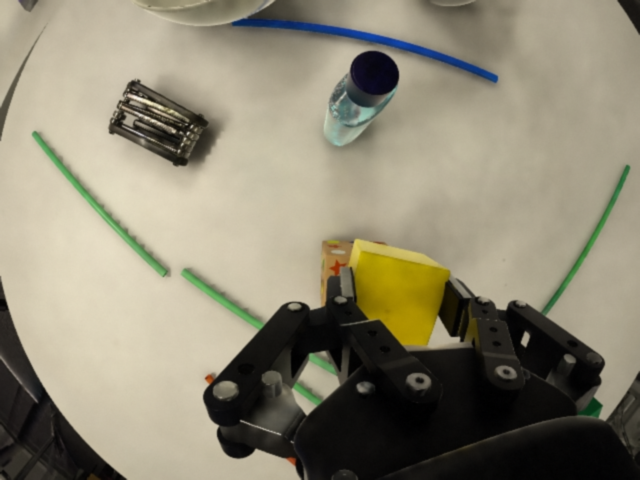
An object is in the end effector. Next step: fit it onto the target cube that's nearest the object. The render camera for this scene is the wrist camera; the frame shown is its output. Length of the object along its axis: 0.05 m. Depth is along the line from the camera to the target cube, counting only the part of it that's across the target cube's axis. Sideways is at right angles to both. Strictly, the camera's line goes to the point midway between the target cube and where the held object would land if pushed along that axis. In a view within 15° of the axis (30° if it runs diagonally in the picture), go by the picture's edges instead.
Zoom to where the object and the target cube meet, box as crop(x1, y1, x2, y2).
crop(270, 160, 490, 380)
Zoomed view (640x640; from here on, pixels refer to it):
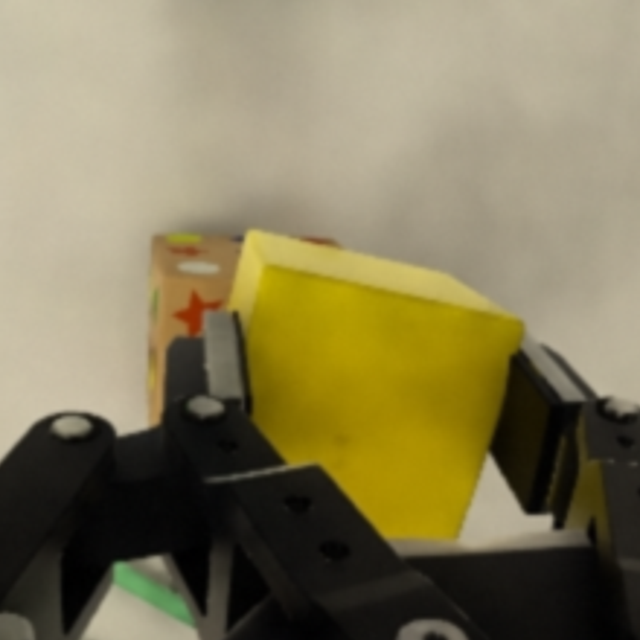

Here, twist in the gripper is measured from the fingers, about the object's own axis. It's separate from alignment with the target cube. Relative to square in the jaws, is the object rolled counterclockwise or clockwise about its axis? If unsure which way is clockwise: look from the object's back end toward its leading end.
Clockwise

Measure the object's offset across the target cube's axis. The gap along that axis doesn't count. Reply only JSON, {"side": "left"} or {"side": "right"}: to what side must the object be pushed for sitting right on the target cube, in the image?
{"side": "left"}

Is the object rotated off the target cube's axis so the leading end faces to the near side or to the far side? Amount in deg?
5° to the far side

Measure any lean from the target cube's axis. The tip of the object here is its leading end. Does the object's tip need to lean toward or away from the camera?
It needs to lean toward the camera.

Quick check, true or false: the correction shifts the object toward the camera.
False

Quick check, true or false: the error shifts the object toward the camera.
True

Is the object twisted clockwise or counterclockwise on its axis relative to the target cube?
Clockwise

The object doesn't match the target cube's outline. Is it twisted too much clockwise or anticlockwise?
clockwise

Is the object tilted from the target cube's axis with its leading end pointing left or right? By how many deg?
2° right

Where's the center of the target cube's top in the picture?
(267, 390)

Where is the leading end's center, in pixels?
(324, 353)

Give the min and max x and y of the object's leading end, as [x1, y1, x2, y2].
[197, 227, 450, 467]

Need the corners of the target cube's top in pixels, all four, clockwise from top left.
(162, 276), (388, 287), (358, 489), (148, 485)

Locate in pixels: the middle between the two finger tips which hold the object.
(349, 357)

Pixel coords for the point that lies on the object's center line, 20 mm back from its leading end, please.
(338, 379)

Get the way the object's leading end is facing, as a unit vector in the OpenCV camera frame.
[0.05, -0.14, 0.99]

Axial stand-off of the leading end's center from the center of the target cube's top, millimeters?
4.6 mm

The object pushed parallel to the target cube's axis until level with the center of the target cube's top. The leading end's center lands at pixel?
(320, 347)

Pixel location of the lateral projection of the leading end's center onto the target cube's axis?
(269, 397)
